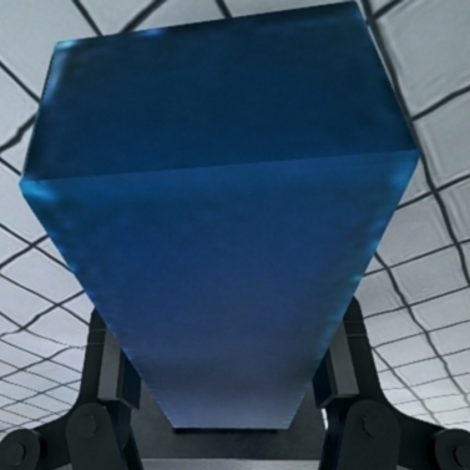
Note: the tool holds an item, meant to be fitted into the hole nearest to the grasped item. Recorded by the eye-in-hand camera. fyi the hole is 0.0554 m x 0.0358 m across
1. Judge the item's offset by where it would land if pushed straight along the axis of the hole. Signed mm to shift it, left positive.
2.7 mm
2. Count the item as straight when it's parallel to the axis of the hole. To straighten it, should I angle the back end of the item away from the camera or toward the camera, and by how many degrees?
Away from the camera, 6 degrees
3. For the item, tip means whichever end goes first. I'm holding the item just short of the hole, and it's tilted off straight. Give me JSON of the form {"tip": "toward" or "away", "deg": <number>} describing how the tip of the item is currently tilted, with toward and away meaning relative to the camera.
{"tip": "away", "deg": 6}
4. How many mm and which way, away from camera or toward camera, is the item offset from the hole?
3.2 mm toward the camera.
